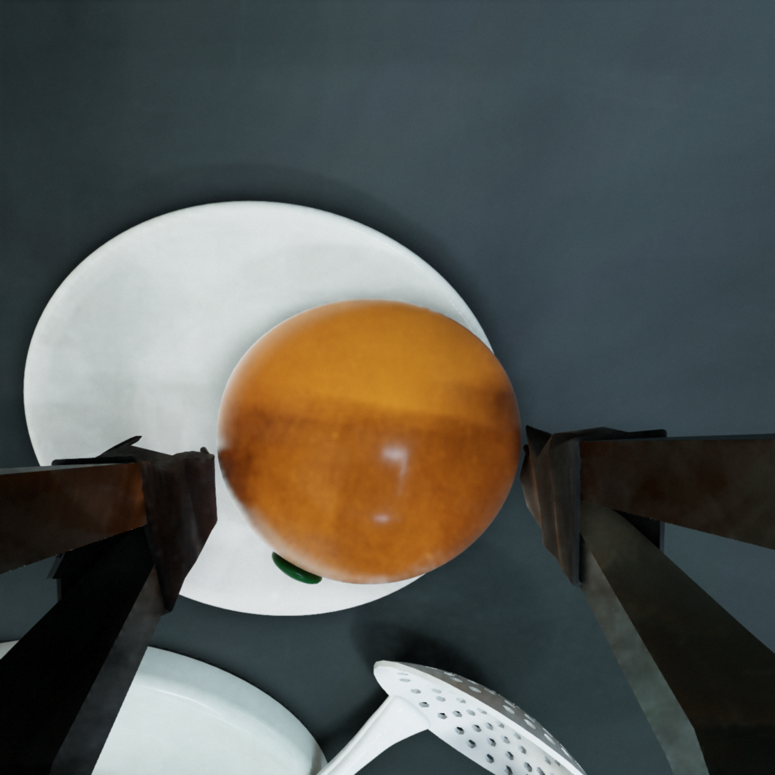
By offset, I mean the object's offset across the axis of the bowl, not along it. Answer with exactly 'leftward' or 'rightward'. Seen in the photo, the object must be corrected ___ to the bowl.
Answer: leftward
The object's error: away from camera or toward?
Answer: Toward the camera.
